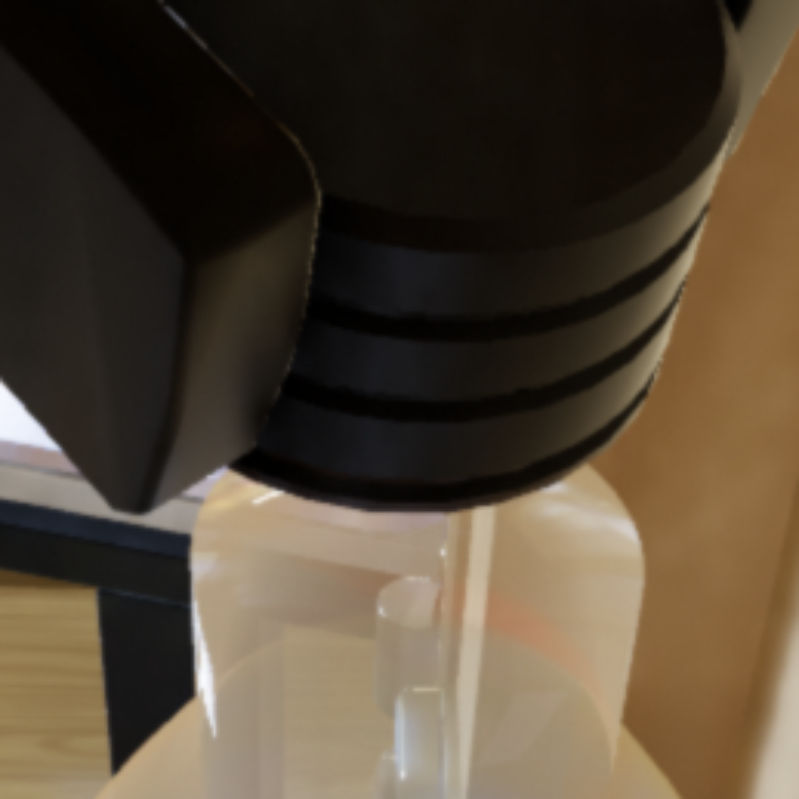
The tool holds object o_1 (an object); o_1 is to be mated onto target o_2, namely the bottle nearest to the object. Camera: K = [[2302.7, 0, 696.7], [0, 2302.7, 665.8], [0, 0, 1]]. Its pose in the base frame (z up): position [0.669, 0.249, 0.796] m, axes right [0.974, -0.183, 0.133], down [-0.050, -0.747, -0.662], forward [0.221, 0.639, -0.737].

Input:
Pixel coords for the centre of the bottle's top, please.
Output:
[420, 554]
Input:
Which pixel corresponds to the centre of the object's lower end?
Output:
[381, 290]
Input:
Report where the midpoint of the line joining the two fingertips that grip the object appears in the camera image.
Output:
[503, 195]
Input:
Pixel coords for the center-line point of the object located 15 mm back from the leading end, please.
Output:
[417, 65]
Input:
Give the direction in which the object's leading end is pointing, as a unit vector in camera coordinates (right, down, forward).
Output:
[-0.22, 0.57, 0.79]
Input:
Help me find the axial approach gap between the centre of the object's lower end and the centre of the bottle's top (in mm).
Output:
15 mm
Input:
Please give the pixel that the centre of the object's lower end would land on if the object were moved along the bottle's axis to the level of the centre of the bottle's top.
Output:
[373, 498]
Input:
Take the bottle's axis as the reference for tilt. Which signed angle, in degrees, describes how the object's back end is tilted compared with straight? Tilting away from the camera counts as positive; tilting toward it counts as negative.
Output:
-7°
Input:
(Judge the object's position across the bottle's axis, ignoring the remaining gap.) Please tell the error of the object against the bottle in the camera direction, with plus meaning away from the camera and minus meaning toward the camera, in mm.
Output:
+4 mm
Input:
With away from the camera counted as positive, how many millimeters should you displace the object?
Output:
-4 mm
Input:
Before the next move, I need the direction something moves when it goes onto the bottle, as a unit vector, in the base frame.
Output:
[0.00, 0.00, -1.00]
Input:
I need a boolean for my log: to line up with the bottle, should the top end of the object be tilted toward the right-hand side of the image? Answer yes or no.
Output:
no
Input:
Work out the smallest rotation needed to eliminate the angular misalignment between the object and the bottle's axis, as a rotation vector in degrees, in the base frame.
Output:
[-7, -4, 0]
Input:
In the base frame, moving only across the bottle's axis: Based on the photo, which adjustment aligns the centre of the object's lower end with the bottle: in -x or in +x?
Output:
+x
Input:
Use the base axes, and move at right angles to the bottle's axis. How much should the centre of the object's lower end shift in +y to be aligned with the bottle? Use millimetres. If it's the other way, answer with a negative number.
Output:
-5
